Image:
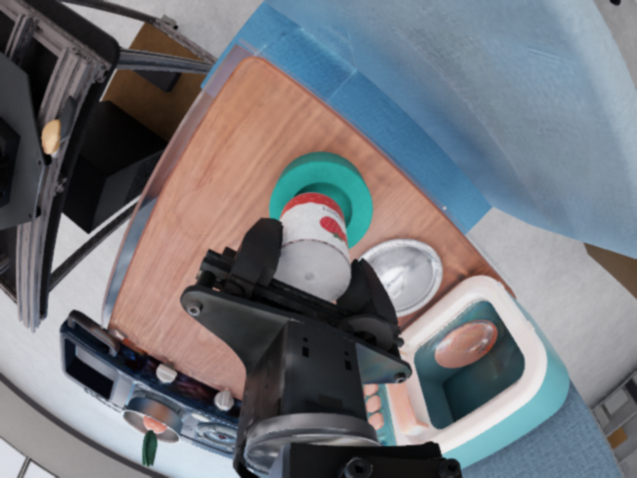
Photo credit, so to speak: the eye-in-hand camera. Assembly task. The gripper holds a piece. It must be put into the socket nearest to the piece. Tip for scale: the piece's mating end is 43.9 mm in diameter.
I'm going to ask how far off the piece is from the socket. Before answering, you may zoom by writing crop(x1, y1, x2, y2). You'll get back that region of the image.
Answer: crop(210, 150, 360, 300)
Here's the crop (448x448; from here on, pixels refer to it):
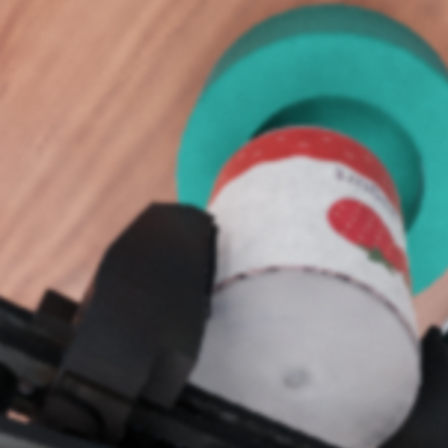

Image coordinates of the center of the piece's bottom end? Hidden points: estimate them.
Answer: (304, 212)

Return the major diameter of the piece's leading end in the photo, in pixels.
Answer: 187

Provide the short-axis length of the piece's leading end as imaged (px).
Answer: 165

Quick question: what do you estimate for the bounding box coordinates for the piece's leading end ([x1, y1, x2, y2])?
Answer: [211, 124, 399, 290]

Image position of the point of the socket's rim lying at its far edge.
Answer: (329, 269)

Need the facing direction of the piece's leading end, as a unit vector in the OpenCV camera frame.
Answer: [0.01, -0.53, 0.85]

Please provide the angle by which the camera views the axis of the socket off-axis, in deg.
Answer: 23

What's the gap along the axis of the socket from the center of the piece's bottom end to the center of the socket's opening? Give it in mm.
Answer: 16.8 mm

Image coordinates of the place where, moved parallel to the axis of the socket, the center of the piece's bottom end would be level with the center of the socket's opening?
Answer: (306, 183)

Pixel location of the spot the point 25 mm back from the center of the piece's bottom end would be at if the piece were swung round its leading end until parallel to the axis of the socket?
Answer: (302, 263)

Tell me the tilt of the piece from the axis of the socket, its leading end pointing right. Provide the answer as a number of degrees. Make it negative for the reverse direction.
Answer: 1

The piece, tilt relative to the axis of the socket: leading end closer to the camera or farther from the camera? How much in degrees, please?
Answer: 4° closer

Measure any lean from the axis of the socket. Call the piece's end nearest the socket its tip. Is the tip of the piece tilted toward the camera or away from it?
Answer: toward
